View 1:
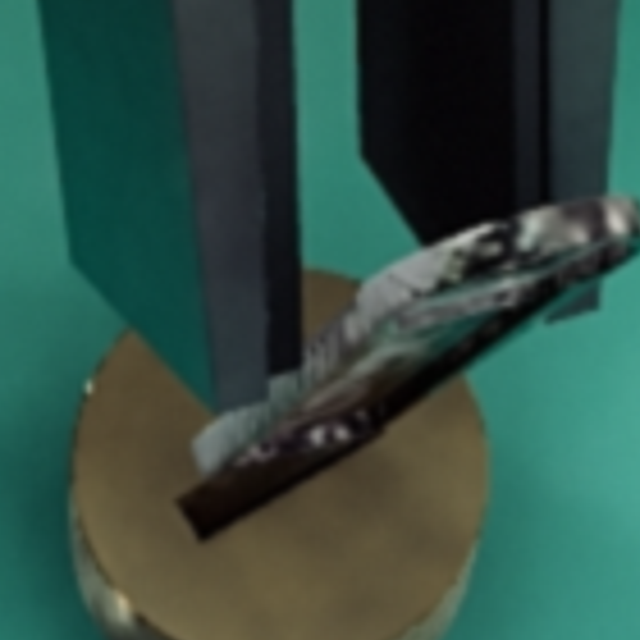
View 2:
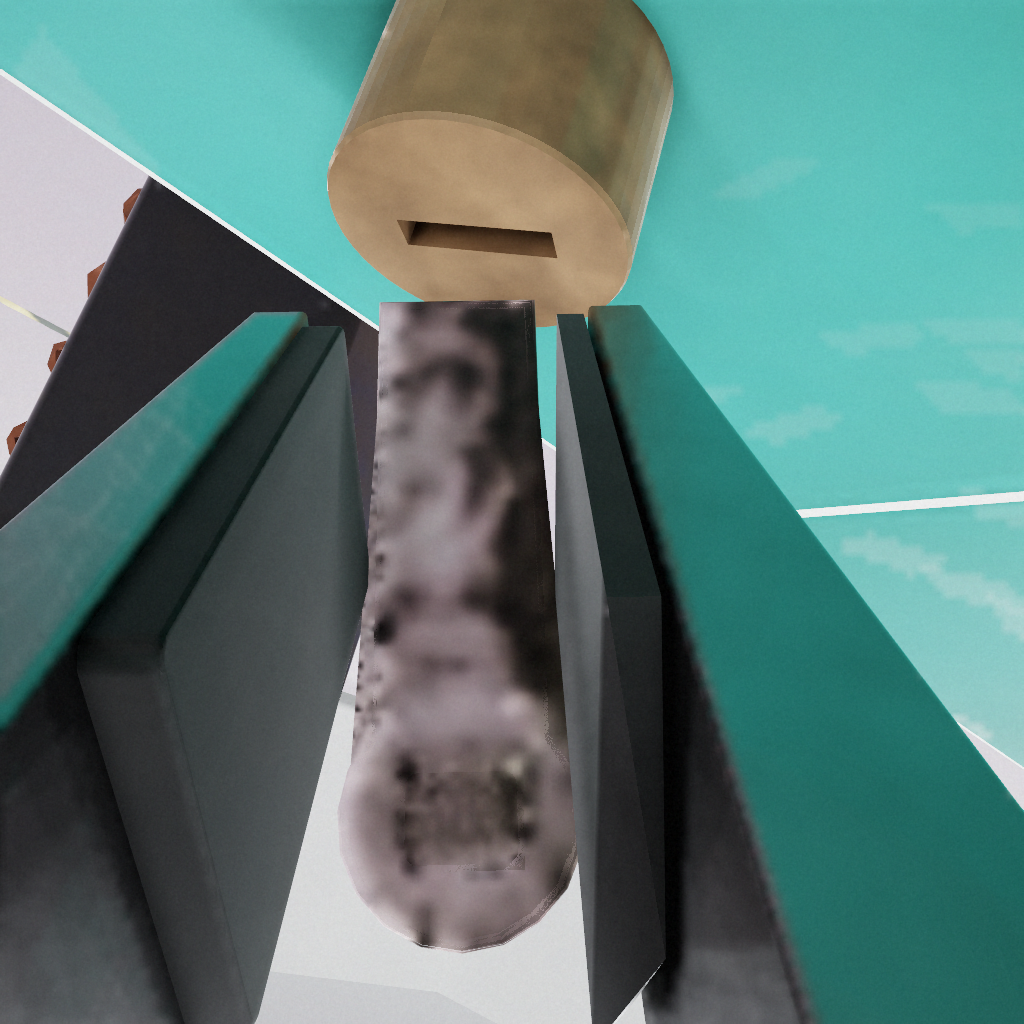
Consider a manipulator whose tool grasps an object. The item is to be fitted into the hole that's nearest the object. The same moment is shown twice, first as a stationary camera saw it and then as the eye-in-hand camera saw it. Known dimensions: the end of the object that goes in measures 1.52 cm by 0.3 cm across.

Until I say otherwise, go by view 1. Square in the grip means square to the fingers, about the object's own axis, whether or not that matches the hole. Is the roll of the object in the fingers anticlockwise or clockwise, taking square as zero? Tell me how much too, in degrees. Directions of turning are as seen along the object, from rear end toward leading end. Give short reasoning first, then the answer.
Across its leading end, its midline runs from [281, 416] to [294, 455]
Square in the fingers, that would run from [280, 416] to [294, 455]
So it's rolled about 1° clockwise
Final answer: 1° clockwise

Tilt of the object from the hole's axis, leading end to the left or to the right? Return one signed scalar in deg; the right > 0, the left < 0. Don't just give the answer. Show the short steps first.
Leading end at [287, 435]
50 mm back along its center line: [525, 251]
If it were straight, that would be at [310, 258]
The difference has a component of 216.9 px to the right
At about 15.24 px/mm, that's 216.9 / 15.24 = 14.2 mm
Its rear end leans asin(14.2 / 50) = 16° that way, so its leading end points to the left
Final answer: -16

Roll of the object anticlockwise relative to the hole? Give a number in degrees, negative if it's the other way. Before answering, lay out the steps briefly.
Across its leading end, its midline runs from [281, 416] to [294, 455]
Matched to the hole, that would run from [277, 417] to [298, 453]
So it's rolled about 13° clockwise
Final answer: -13

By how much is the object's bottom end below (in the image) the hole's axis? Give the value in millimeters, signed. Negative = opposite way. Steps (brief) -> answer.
Leading end at [287, 435], hole at [280, 466]
Gap along the axis ≈ 8.1 mm
Pushed straight in, it lands at [284, 461]
Its miss has a component of 5.4 px toward the top of the picture
Scale that way ≈ 13.28 px/mm
Offset = 5.4 / 13.28 = 0.4 mm
Final answer: -0.4

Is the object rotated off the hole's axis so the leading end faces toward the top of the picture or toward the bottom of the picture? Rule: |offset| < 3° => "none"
none
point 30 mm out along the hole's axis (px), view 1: [292, 368]
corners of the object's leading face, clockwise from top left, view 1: [190, 440], [371, 392], [384, 430], [203, 479]
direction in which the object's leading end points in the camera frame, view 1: [-0.32, 0.18, 0.93]
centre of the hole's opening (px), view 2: [476, 238]
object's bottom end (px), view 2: [457, 306]
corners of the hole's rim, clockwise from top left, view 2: [396, 219], [551, 232], [557, 258], [408, 244]
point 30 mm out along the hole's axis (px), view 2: [384, 516]
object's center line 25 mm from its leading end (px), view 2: [459, 564]
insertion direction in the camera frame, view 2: [0.26, -0.91, 0.33]
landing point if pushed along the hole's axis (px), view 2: [480, 238]

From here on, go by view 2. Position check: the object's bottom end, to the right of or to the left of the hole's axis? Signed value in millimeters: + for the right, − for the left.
+0.3

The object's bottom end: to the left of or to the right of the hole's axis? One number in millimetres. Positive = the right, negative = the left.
+0.3
